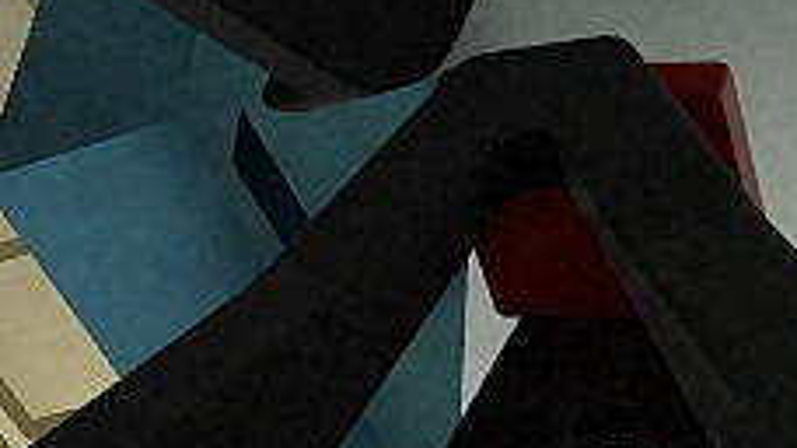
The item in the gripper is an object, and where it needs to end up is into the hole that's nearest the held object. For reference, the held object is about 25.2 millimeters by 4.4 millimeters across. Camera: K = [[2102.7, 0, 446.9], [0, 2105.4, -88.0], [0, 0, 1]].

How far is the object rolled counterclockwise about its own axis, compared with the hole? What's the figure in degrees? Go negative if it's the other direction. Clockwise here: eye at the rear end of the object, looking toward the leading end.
-2
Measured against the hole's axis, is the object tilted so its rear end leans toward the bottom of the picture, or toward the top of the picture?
Down
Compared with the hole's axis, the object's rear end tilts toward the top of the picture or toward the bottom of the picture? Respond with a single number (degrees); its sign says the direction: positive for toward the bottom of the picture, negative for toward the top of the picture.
15
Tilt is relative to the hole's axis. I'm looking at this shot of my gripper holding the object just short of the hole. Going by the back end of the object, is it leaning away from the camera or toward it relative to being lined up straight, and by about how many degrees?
Toward the camera, 6°
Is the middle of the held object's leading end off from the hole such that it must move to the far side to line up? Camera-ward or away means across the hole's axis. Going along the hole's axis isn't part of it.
Yes
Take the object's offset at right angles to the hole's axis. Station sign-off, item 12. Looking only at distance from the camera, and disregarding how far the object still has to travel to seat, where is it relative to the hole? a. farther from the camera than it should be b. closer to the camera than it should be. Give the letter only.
b
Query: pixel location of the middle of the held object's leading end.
[467, 197]
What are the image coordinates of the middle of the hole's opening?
[305, 245]
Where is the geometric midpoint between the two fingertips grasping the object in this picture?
[583, 177]
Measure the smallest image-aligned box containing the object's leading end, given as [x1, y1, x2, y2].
[422, 67, 508, 320]
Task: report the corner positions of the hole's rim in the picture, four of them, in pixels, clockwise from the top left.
[241, 107], [371, 321], [366, 378], [231, 161]
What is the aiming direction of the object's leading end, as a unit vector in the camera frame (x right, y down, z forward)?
[-0.93, 0.05, 0.37]
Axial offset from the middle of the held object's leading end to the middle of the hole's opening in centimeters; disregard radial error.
1.72 cm
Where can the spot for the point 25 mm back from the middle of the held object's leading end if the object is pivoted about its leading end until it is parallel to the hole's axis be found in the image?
[743, 116]
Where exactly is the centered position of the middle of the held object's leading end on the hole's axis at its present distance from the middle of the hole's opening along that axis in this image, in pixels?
[480, 194]
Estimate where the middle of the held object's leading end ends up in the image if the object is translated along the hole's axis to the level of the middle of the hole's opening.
[289, 249]
